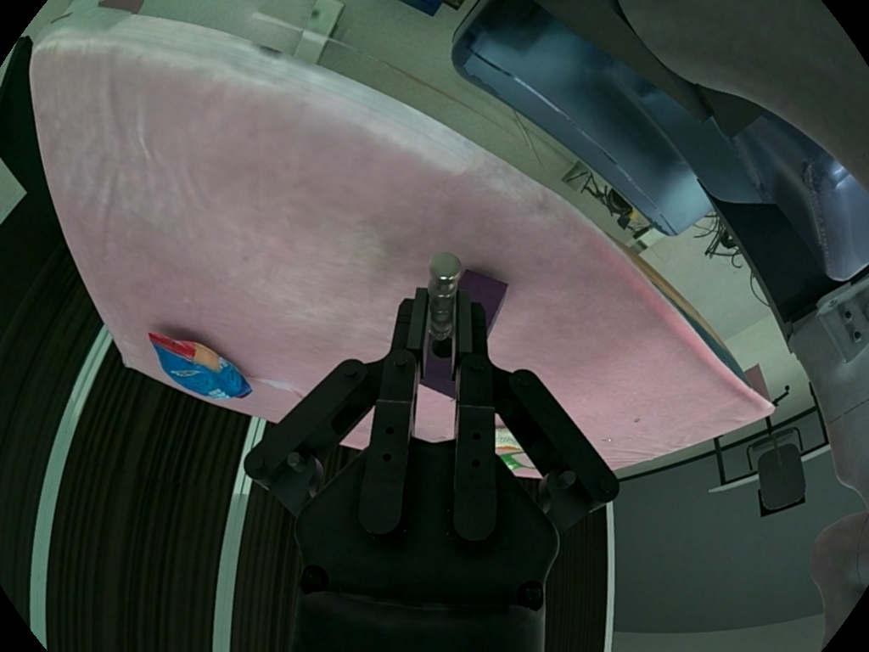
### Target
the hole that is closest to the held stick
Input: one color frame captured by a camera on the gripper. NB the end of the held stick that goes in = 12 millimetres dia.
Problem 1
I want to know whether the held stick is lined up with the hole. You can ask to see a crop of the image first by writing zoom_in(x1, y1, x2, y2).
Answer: zoom_in(360, 230, 530, 400)
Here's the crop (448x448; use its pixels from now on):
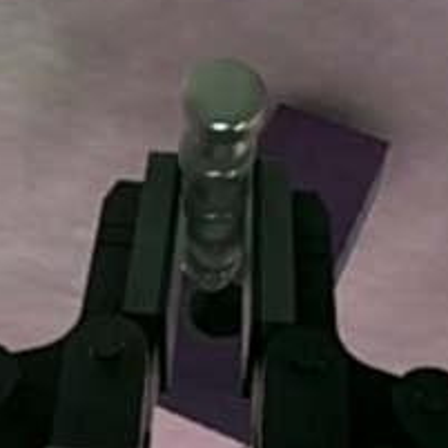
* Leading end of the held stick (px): (210, 274)

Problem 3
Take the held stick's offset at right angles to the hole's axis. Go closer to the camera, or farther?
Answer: Farther.

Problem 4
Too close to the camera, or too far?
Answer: Too close.
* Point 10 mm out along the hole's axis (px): (222, 288)
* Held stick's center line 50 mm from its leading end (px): (213, 186)
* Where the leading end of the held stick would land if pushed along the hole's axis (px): (207, 356)
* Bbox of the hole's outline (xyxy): [187, 280, 254, 338]
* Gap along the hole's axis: 39 mm
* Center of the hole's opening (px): (220, 308)
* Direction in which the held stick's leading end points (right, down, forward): [0.01, 0.31, 0.95]

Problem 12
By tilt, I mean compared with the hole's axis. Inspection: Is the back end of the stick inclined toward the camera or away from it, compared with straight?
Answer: The back end is inclined 15.9° toward the camera.

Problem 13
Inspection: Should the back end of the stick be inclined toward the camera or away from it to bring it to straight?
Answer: The back end should be inclined 15.9° away from the camera.
